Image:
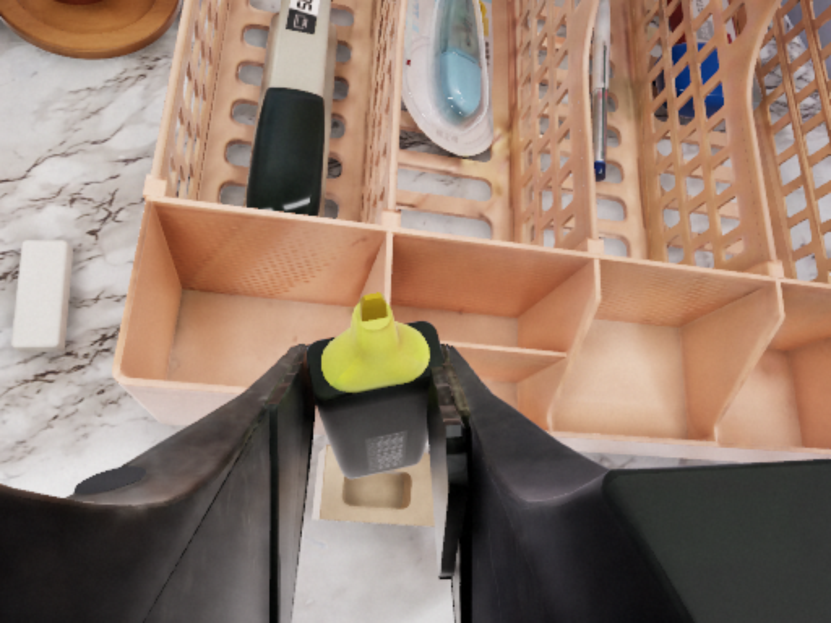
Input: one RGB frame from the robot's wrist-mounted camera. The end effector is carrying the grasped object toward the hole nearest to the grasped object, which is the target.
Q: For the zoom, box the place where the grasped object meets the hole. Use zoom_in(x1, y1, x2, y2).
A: zoom_in(230, 283, 570, 623)
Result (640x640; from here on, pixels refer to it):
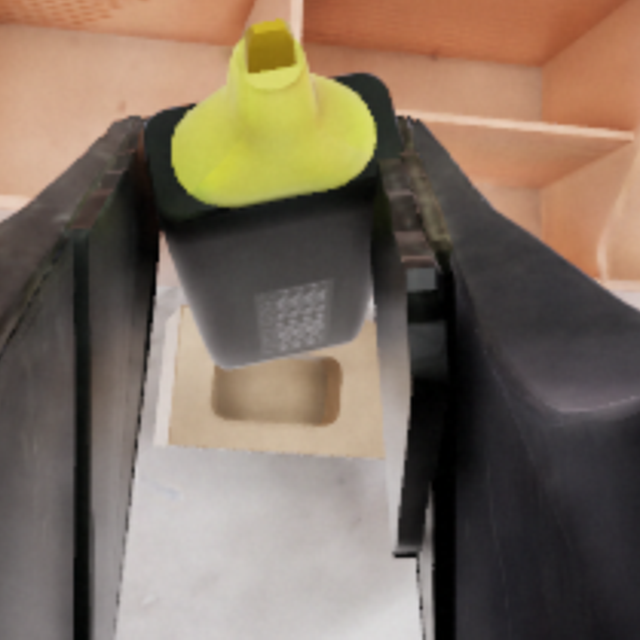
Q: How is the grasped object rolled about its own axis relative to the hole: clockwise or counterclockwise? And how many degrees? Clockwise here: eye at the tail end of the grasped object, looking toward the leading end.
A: 15.1° counterclockwise
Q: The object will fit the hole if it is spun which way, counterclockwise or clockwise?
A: clockwise
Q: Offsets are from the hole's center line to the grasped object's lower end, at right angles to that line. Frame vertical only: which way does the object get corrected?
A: Toward the bottom
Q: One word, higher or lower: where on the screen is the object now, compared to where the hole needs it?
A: higher
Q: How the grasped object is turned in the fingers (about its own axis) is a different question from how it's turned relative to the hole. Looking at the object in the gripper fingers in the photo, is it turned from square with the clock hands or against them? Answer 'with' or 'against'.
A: against
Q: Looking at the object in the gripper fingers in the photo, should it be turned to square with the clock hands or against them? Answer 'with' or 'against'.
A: with
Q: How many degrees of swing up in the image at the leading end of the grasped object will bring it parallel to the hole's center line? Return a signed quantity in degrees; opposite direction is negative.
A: 9.7
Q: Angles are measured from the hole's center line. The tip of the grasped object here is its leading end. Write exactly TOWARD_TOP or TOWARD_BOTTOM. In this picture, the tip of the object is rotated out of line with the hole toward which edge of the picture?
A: TOWARD_BOTTOM
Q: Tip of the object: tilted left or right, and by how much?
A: Right by 10.9°
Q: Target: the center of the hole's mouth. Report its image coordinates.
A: [277, 387]
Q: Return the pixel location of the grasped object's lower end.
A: [282, 323]
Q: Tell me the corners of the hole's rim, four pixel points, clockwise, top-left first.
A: [215, 347], [343, 357], [339, 427], [208, 418]
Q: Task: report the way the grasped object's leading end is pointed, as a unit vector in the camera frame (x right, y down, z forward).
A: [-0.04, 0.47, 0.88]
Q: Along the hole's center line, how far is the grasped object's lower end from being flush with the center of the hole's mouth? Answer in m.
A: Hard to tell when looking along the axis: probably 0.040 to 0.067 m. A side view would settle it.
